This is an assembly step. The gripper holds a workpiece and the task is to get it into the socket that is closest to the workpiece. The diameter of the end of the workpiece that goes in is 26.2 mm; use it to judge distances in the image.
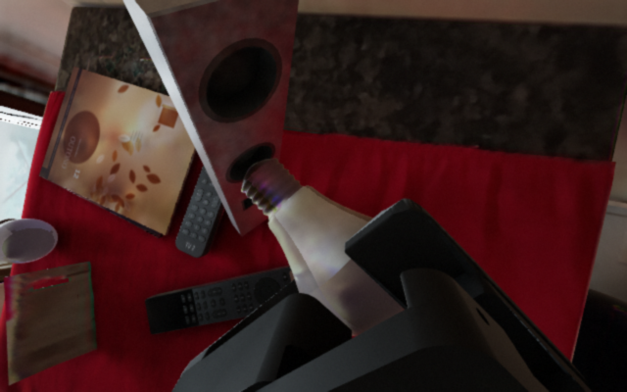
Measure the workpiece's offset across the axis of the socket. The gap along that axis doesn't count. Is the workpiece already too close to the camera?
Yes
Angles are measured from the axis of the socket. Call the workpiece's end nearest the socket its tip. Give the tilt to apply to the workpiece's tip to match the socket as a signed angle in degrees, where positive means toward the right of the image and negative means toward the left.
+5°
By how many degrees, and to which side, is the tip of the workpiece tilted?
5° to the left
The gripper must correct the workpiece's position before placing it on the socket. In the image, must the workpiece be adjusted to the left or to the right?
To the right
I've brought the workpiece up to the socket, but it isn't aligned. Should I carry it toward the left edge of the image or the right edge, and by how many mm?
The right edge, 1.0 mm
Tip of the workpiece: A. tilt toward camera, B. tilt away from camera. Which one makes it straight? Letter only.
B
